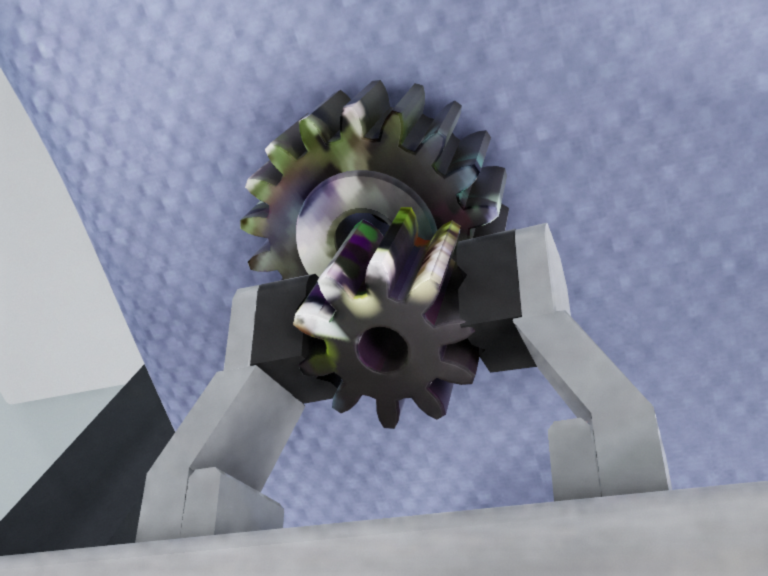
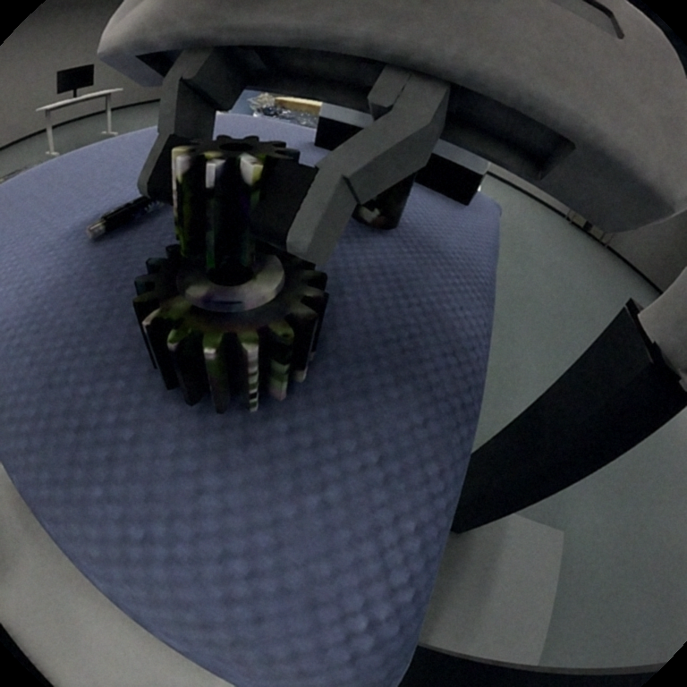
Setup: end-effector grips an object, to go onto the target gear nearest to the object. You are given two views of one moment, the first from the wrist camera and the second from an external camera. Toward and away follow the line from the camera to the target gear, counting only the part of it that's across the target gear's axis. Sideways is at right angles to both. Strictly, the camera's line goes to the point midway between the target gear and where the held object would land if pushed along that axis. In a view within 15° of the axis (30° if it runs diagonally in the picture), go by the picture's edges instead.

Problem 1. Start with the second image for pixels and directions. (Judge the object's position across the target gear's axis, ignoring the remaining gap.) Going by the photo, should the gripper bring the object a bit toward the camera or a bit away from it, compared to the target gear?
A bit toward the camera, 11 mm.

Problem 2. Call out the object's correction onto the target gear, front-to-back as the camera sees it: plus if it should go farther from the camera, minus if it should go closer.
-11 mm
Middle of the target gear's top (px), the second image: (230, 268)
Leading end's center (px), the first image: (411, 283)
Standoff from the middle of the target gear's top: 3 mm
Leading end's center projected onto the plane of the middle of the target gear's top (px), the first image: (413, 277)

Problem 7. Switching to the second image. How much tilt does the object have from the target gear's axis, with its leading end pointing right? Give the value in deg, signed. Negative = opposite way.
0
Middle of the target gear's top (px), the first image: (364, 244)
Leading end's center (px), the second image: (231, 237)
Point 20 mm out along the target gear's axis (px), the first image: (336, 290)
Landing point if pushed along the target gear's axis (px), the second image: (231, 245)
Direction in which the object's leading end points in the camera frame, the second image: [-0.23, 0.65, 0.72]
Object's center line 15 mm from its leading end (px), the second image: (233, 185)

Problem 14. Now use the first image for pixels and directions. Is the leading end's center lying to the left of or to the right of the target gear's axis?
Right

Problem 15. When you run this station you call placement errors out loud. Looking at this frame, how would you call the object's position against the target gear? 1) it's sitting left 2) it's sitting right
2
